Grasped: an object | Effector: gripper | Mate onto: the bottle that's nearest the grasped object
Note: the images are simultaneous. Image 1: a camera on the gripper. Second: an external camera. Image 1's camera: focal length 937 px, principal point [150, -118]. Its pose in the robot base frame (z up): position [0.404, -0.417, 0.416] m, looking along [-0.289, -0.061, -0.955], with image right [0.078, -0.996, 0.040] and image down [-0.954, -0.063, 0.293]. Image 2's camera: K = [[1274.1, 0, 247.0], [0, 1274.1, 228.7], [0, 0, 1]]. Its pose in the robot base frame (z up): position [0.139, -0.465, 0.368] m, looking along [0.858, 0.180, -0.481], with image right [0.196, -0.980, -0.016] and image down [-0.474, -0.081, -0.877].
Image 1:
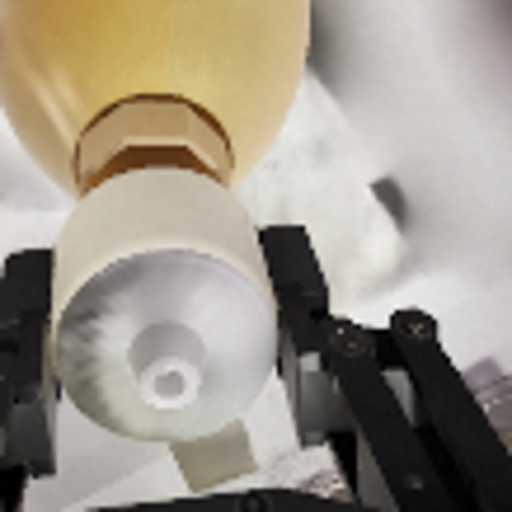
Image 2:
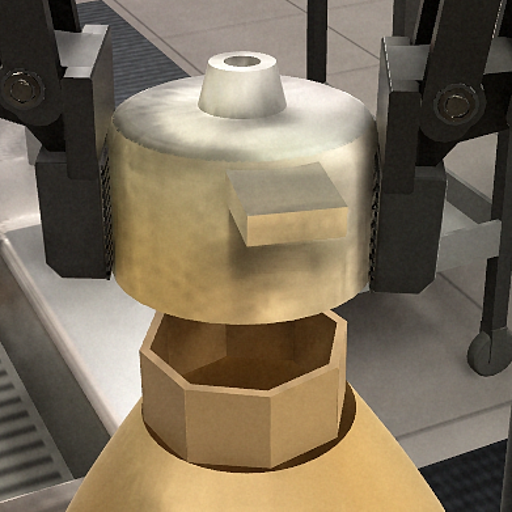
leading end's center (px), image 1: [158, 257]
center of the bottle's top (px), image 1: [154, 204]
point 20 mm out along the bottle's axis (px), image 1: [159, 277]
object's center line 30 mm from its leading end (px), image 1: [168, 378]
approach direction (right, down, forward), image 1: [-0.04, -0.29, 0.96]
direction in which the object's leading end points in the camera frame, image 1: [-0.04, -0.21, 0.98]
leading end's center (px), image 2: [242, 269]
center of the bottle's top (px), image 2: [244, 335]
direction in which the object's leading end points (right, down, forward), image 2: [0.00, 0.91, 0.40]
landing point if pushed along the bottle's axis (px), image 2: [244, 342]
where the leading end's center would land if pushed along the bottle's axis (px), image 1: [154, 213]
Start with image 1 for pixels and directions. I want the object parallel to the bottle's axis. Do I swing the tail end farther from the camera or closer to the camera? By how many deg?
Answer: farther, 5°
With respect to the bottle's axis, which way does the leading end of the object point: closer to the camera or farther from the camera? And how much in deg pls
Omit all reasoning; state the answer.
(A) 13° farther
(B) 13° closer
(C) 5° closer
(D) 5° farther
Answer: D
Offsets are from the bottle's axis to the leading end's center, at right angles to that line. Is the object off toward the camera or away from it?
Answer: away
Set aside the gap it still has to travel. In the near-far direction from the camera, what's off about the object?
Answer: It's too far from the camera.
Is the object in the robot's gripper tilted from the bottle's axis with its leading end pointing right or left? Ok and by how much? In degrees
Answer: 0°
